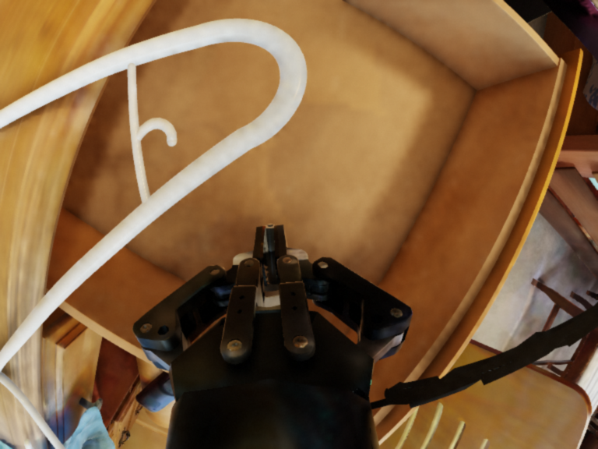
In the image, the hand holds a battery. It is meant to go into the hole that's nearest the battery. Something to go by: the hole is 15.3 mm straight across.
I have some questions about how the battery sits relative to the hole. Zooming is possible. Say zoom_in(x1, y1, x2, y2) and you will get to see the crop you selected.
zoom_in(240, 210, 340, 310)
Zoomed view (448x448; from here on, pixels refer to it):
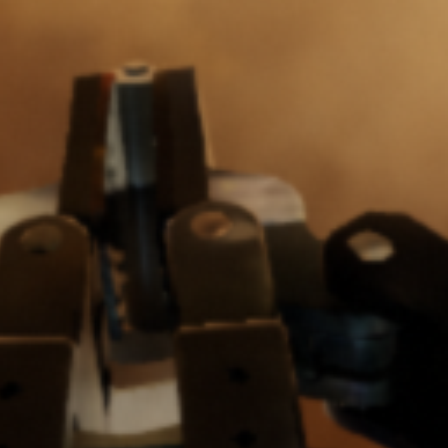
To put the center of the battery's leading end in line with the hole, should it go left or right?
Left
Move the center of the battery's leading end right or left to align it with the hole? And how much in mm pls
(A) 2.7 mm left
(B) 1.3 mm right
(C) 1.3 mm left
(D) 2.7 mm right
A
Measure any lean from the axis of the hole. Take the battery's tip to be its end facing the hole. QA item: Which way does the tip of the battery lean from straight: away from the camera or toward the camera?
The tip leans 6.3° away from the camera.
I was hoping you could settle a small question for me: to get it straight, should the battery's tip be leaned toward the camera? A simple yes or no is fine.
Yes
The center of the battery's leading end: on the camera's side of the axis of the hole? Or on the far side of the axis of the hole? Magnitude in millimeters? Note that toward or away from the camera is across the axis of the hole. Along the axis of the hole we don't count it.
2.1 mm to the far side
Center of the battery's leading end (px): [157, 322]
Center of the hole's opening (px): [143, 345]
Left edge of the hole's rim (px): [95, 349]
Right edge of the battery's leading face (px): [189, 319]
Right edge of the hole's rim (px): [190, 341]
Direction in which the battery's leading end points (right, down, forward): [0.05, 0.96, 0.29]
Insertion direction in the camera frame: [0.06, 0.98, 0.19]
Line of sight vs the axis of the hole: 67.6°
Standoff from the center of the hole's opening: 3.0 mm
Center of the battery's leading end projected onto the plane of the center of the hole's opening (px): [159, 339]
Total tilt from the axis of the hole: 6.3°
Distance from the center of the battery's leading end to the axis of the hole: 3.4 mm
